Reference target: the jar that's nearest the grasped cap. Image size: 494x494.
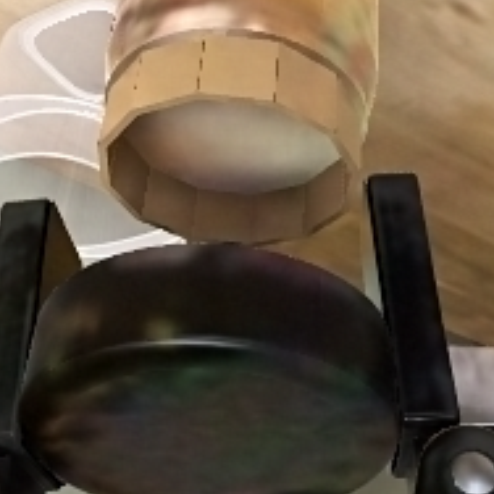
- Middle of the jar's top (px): (228, 178)
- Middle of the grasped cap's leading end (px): (213, 347)
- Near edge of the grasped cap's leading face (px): (223, 239)
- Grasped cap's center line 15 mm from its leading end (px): (208, 451)
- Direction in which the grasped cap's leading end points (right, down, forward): [0.04, -0.76, 0.65]
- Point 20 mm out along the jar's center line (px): (216, 289)
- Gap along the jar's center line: 31.0 mm
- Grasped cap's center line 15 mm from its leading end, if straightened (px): (201, 455)
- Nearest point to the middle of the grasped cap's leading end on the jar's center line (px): (208, 358)
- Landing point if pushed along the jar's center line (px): (232, 165)
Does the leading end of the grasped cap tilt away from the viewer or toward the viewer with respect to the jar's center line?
Away
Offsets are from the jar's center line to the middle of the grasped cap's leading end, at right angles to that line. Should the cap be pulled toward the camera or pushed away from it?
pushed
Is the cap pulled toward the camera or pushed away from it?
pulled
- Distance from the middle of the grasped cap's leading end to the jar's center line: 3.8 mm
